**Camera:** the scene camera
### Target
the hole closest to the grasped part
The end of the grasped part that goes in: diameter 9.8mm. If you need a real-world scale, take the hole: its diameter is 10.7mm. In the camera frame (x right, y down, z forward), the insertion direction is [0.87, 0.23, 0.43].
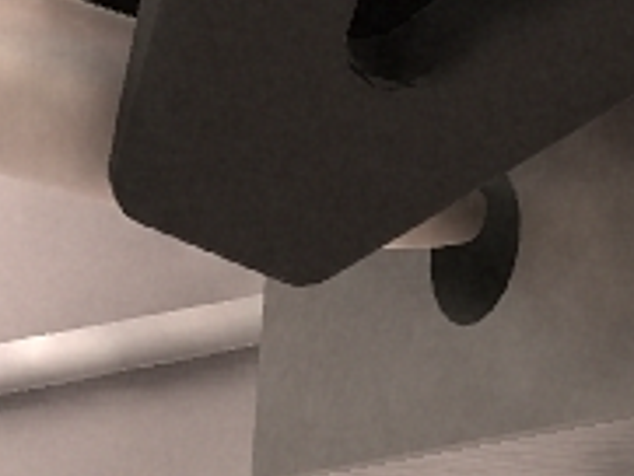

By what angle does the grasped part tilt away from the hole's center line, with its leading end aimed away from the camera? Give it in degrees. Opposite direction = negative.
2
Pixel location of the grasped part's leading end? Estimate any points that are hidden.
[470, 216]
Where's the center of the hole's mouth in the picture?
[473, 243]
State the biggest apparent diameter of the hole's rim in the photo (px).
165 px
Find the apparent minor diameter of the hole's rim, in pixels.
86 px
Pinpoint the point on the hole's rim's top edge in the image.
[489, 162]
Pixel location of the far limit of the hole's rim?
[432, 234]
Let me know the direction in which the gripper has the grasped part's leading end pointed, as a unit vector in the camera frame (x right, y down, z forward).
[0.84, 0.30, 0.45]
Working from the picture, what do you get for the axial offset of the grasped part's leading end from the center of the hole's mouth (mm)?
0.9 mm
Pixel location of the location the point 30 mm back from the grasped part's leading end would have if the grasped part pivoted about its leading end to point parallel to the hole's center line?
[38, 125]
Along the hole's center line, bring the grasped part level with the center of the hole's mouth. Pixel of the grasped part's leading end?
[482, 218]
